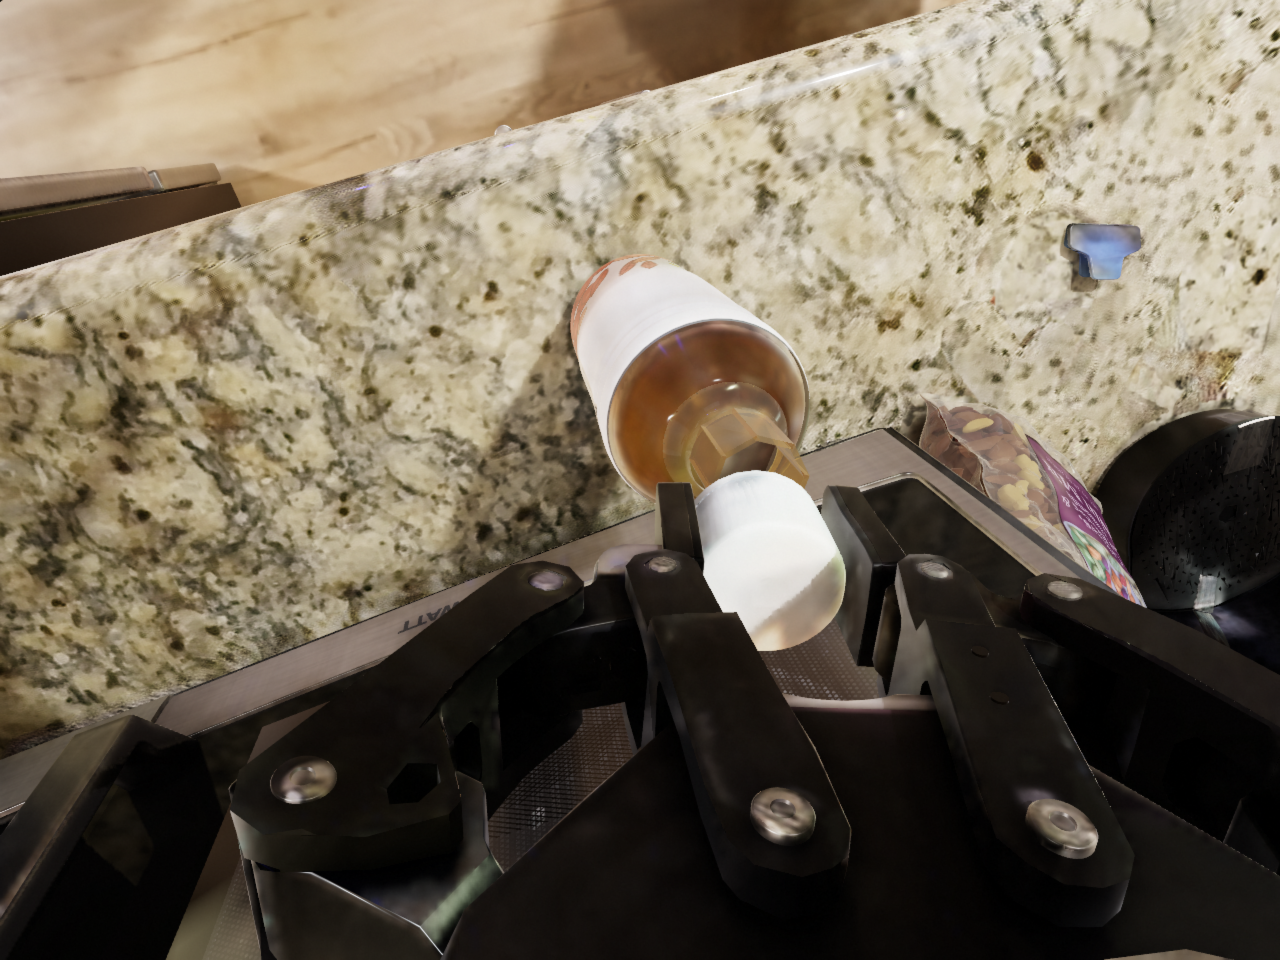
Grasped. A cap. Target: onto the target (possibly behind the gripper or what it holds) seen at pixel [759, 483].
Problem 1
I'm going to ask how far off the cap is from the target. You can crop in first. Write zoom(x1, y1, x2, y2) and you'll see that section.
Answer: zoom(620, 370, 880, 630)
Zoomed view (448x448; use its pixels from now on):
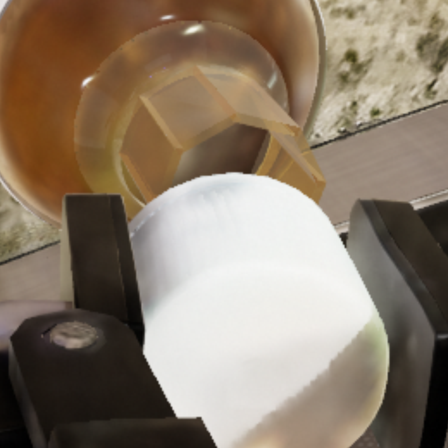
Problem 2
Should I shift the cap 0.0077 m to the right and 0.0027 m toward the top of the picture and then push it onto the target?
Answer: Not yet. Tilt the cap's rear end 9° to the right, pivoting on its leading end. Then make that move, and slide it straight on.
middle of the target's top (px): x=240, y=195
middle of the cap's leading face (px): x=226, y=280
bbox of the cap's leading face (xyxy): [108, 172, 344, 381]
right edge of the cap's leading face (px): x=346, y=281
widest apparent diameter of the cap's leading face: 238 px
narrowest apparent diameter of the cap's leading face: 207 px
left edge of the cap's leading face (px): x=106, y=280
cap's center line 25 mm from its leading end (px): x=256, y=392
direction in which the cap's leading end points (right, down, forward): [0.00, -0.43, 0.90]
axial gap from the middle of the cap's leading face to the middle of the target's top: 0.0198 m
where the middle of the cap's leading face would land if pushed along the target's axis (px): x=186, y=216
